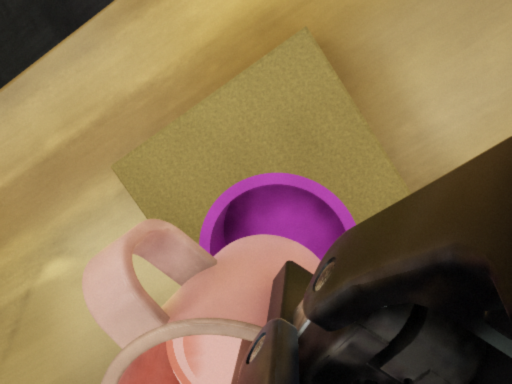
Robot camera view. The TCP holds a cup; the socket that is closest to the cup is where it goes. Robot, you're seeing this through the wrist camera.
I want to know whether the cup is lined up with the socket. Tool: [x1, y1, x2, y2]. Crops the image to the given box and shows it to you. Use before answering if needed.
[120, 104, 400, 384]
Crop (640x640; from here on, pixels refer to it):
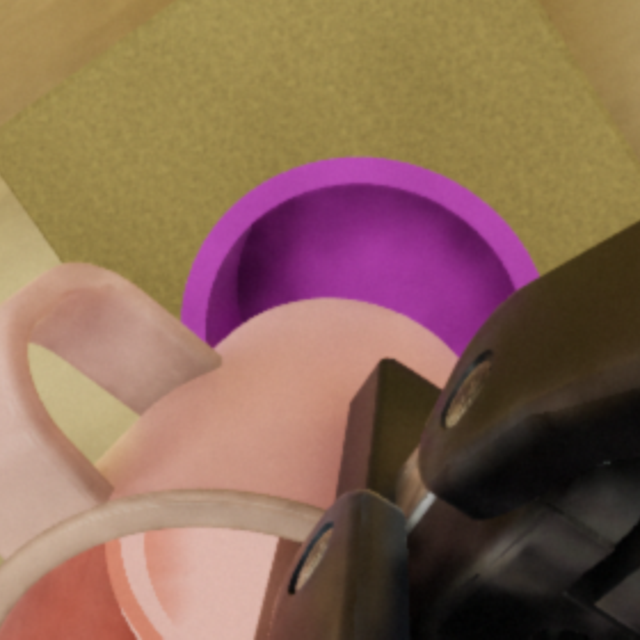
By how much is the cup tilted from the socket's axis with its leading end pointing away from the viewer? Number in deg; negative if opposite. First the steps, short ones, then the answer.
Leading end at (340, 431)
20 mm back along its center line: (319, 505)
If it were straight, that would be at (323, 493)
The difference has a component of 12.8 px away from the viewer
At about 6.43 px/mm, that's 12.8 / 6.43 = 2.0 mm
Its back end leans asin(2.0 / 20) = 6° that way, so its leading end points toward the viewer
Final answer: -6
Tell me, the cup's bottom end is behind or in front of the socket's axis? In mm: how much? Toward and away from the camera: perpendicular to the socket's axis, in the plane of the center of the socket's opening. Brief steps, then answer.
Leading end at (340, 431), socket at (361, 340)
Gap along the axis ≈ 26.4 mm
Pushed straight in, it lands at (358, 369)
Its miss has a component of 28.8 px away from the viewer
Scale that way ≈ 5.17 px/mm
Offset = 28.8 / 5.17 = 5.6 mm
Final answer: 5.6 mm behind
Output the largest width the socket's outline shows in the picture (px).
322
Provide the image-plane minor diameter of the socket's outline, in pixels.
300
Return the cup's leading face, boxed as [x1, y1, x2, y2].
[196, 294, 491, 557]
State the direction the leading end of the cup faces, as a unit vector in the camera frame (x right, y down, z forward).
[0.18, -0.31, 0.93]
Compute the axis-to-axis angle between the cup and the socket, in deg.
6
